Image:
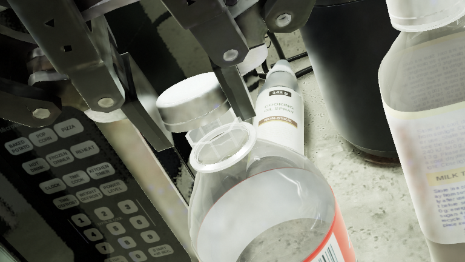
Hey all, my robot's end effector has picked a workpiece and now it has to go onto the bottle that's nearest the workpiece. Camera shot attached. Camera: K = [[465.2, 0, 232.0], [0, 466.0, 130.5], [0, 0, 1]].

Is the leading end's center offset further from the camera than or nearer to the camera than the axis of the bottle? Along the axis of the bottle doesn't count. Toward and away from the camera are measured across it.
further
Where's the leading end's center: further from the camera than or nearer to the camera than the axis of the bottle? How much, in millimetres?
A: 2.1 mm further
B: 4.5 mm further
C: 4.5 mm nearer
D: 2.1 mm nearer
B
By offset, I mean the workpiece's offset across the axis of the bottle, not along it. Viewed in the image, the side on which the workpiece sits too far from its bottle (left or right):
Left
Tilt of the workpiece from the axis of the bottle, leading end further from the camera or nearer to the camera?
nearer
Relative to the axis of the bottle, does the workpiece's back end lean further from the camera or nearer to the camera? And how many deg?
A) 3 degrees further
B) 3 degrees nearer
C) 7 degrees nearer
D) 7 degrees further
D
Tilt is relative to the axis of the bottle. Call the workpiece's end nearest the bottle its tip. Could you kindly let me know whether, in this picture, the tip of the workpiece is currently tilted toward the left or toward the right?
The tip is tilted toward the left.
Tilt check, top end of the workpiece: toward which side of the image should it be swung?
Left
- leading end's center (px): (199, 114)
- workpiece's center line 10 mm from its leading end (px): (189, 91)
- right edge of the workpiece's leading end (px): (233, 98)
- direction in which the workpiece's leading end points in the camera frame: [0.36, 0.85, 0.39]
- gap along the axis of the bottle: 4.7 mm
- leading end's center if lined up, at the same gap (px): (206, 116)
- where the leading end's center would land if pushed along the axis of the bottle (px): (205, 123)
